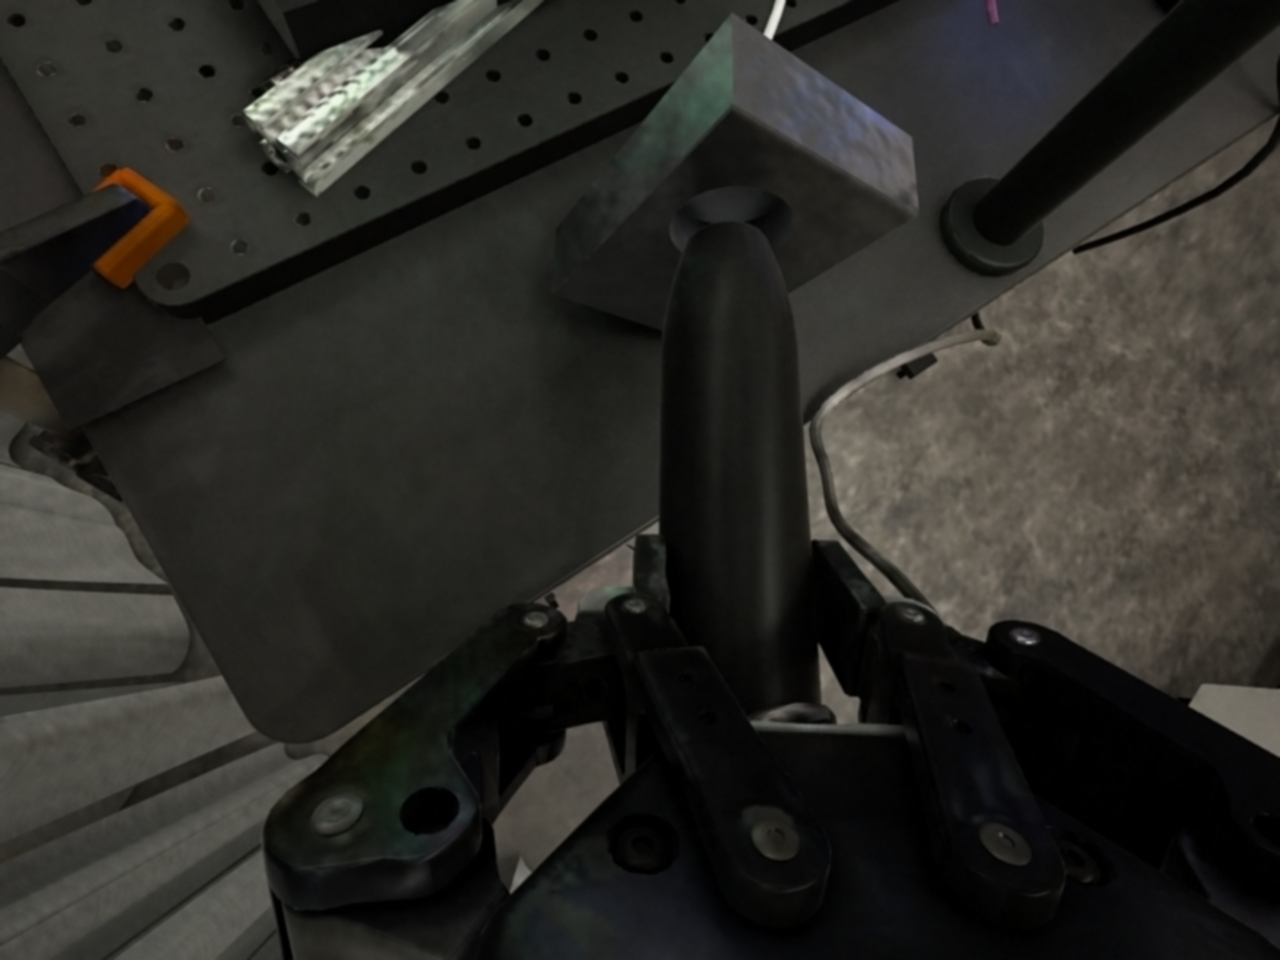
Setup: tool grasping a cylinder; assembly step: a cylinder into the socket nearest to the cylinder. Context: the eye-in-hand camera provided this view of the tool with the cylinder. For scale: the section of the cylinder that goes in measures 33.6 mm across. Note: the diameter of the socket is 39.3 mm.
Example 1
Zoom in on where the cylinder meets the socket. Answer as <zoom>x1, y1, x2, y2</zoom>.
<zoom>490, 50, 1170, 730</zoom>
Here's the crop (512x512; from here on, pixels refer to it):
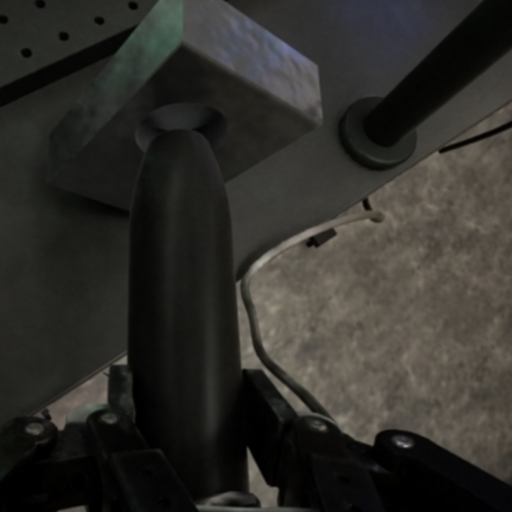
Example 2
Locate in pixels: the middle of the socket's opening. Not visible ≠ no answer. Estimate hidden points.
[181, 135]
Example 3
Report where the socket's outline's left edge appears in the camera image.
[135, 138]
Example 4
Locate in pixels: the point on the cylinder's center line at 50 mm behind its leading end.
[179, 259]
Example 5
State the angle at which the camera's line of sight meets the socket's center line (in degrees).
54°
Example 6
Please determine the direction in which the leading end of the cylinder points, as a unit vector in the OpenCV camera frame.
[0.02, -0.95, 0.30]
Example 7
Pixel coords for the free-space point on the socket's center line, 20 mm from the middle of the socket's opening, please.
[182, 177]
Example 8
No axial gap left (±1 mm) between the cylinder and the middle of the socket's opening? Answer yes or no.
no
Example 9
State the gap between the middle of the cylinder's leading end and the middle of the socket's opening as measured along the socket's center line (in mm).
10 mm
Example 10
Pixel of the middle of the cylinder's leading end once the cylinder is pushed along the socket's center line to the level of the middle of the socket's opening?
[177, 125]
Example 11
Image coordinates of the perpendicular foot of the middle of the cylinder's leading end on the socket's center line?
[181, 156]
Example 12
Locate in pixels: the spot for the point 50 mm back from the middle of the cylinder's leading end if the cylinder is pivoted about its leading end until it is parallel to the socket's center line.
[178, 262]
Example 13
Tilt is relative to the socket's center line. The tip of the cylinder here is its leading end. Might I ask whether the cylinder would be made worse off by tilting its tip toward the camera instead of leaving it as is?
No
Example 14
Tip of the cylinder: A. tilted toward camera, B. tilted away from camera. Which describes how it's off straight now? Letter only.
B
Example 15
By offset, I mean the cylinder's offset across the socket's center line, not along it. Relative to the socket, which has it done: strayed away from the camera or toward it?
toward
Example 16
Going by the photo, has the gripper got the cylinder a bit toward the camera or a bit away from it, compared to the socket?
A bit toward the camera, 7 mm.
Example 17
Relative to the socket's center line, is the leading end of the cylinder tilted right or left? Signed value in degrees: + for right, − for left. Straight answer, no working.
-1
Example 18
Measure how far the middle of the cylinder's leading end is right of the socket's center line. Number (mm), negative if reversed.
-2
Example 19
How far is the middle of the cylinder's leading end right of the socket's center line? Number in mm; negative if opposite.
-2
